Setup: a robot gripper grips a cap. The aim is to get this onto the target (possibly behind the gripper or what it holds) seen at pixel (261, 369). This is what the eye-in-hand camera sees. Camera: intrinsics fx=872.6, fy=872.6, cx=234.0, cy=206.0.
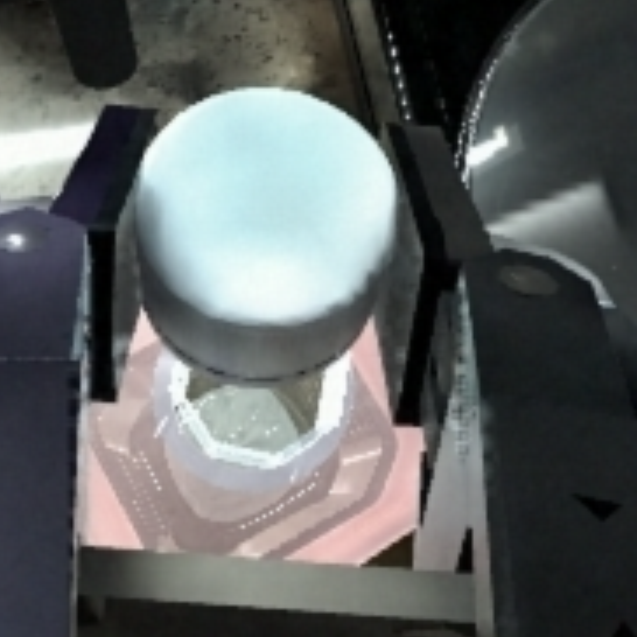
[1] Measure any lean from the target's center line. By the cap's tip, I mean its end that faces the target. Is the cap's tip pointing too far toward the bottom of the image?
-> Yes
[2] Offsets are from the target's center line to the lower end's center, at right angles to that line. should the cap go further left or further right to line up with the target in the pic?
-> further right
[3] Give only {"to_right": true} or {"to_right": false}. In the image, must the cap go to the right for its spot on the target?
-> {"to_right": true}
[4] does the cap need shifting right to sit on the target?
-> yes
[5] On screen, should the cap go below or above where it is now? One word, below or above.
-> below
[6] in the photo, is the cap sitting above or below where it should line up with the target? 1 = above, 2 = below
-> 1
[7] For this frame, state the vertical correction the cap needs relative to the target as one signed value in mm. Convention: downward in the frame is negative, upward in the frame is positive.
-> -11.3 mm
